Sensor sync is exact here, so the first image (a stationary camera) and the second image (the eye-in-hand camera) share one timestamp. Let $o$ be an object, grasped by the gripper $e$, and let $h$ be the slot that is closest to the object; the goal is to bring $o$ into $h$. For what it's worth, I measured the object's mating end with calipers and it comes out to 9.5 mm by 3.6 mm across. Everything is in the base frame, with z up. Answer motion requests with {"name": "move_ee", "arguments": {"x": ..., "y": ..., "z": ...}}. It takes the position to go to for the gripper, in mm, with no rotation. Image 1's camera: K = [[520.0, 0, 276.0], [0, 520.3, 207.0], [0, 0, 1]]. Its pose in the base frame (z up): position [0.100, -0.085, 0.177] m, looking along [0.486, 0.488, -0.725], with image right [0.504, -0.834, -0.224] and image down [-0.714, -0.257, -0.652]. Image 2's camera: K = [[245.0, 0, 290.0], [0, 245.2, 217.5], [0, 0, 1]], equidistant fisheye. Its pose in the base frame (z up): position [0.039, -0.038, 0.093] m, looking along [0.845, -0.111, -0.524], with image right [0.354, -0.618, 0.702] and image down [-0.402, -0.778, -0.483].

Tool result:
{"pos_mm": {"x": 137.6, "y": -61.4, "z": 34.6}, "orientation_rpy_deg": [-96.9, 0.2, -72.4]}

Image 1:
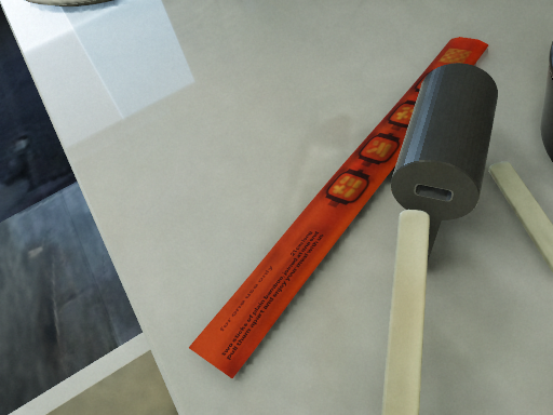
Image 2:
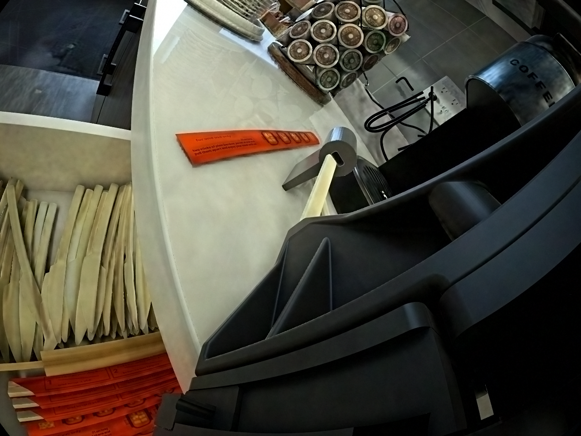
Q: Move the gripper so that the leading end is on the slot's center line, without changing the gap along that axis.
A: {"name": "move_ee", "arguments": {"x": 138.3, "y": -65.7, "z": 35.4}}
